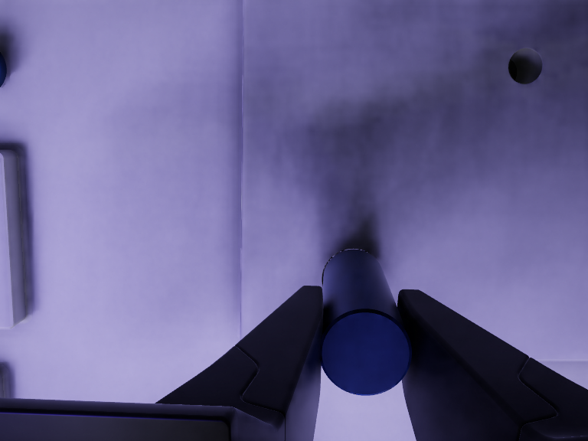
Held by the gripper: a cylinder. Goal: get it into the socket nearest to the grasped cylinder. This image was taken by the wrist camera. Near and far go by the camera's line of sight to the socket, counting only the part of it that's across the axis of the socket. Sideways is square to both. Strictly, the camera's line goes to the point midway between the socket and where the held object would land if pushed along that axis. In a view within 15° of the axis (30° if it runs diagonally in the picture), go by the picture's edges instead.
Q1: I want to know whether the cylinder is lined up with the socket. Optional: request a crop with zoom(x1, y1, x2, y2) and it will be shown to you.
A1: zoom(300, 200, 470, 370)
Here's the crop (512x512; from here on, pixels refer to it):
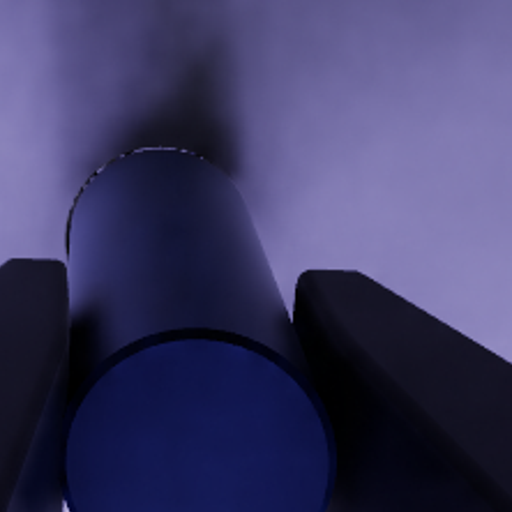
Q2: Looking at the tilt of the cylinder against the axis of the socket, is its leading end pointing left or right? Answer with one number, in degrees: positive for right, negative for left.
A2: +6
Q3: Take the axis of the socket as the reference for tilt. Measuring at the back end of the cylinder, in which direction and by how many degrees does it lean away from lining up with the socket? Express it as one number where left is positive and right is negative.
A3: +6°
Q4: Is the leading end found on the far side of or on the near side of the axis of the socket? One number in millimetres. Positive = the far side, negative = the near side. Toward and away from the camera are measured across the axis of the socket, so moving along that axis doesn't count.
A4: -1.5
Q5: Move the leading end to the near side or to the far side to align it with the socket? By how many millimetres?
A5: Far side, 1.5 mm
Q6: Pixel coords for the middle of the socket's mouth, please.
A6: (157, 237)
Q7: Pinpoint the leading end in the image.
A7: (160, 235)
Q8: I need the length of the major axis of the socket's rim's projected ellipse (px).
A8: 182 px
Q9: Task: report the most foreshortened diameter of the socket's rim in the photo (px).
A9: 173 px
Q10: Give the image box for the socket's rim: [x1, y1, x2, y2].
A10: [66, 149, 247, 324]
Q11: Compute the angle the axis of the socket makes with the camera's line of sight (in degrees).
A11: 18°
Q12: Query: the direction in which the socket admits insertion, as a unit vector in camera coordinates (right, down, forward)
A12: [-0.05, -0.15, 0.99]
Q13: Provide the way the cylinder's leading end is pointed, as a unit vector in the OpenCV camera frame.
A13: [0.07, -0.16, 0.99]
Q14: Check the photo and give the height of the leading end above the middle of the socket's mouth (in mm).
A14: 4.8 mm
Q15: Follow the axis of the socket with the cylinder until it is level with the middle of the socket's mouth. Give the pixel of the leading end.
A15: (151, 221)
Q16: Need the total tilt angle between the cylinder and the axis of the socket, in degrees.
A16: 7°
